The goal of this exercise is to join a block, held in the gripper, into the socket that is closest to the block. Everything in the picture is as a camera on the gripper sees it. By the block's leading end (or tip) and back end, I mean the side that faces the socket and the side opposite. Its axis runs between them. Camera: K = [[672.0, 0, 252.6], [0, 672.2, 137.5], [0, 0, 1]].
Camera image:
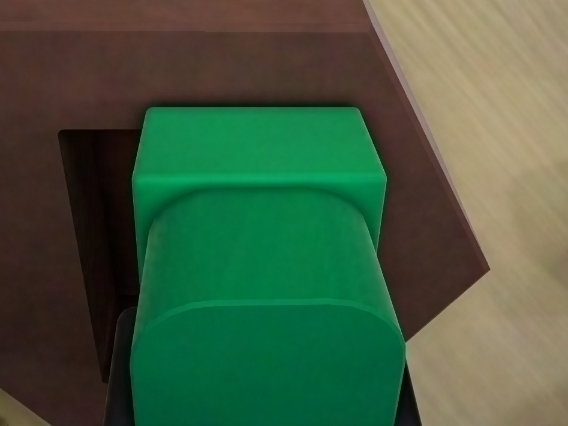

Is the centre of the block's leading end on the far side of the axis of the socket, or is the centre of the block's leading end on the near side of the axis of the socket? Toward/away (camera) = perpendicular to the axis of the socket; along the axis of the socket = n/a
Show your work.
Leading end at (249, 276), socket at (176, 275)
Gap along the axis ≈ 6.4 mm
Pushed straight in, it lands at (248, 248)
Its miss has a component of 27.2 px to the near side
Scale that way ≈ 3.92 px/mm
Offset = 27.2 / 3.92 = 6.9 mm
Final answer: near side
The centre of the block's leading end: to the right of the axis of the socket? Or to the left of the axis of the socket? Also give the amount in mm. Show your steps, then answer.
Leading end at (249, 276), socket at (176, 275)
Gap along the axis ≈ 6.4 mm
Pushed straight in, it lands at (248, 248)
Its miss has a component of 71.4 px right
Scale that way ≈ 5.66 px/mm
Offset = 71.4 / 5.66 = 12.6 mm
Final answer: right, 12.6 mm
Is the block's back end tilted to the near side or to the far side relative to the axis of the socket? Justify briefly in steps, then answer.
If it were straight, the block would be seen about 48° from end-on
It's seen about 40° from end-on
Its back end leans 48 - 40 = 8° to the near side, so its leading end points to the far side
Final answer: near side
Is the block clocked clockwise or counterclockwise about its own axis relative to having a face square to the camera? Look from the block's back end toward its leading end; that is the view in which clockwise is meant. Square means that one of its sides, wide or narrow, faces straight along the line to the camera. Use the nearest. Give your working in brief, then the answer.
Across its leading end, its midline runs from (155, 277) to (342, 275)
Square to the camera, that would run from (156, 282) to (342, 270)
So it's rolled about 4° clockwise
Final answer: clockwise
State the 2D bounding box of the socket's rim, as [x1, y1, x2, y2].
[56, 128, 278, 383]
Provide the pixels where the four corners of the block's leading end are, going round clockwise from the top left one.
(145, 107), (360, 107), (328, 404), (163, 408)
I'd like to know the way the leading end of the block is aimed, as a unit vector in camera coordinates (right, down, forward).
[-0.04, -0.48, 0.88]
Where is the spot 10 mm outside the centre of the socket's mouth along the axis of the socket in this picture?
(173, 321)
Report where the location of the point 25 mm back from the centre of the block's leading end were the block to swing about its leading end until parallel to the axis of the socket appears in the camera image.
(256, 415)
